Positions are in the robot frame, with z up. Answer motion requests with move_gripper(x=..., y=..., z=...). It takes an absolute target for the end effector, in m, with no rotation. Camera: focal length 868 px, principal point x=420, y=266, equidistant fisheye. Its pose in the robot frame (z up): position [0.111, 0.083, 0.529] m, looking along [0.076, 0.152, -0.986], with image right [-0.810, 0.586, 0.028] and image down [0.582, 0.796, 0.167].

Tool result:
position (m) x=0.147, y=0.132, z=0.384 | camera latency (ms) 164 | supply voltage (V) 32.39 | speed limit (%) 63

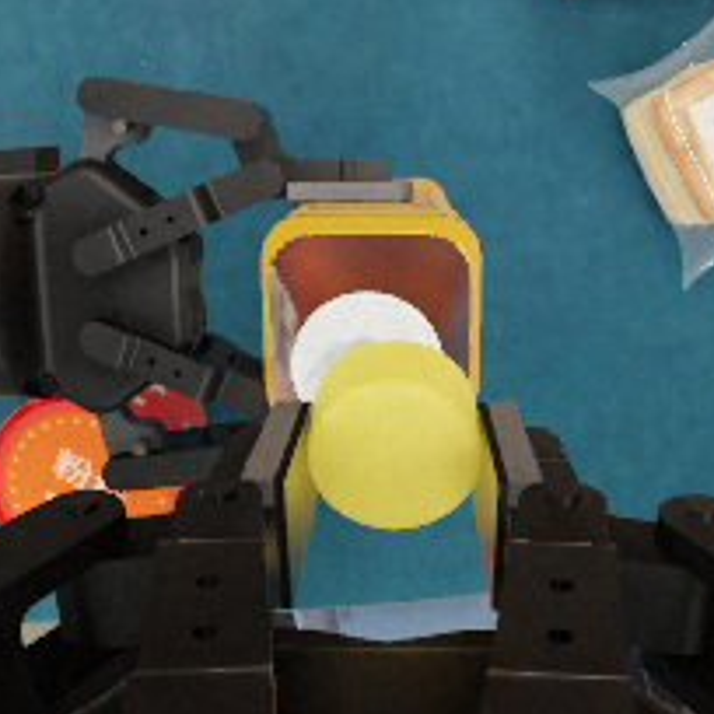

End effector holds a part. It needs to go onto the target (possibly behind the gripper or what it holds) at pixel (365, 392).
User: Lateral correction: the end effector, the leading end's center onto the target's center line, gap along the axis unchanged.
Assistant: move_gripper(x=0.150, y=0.127, z=0.384)
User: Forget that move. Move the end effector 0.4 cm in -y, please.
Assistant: move_gripper(x=0.147, y=0.128, z=0.384)
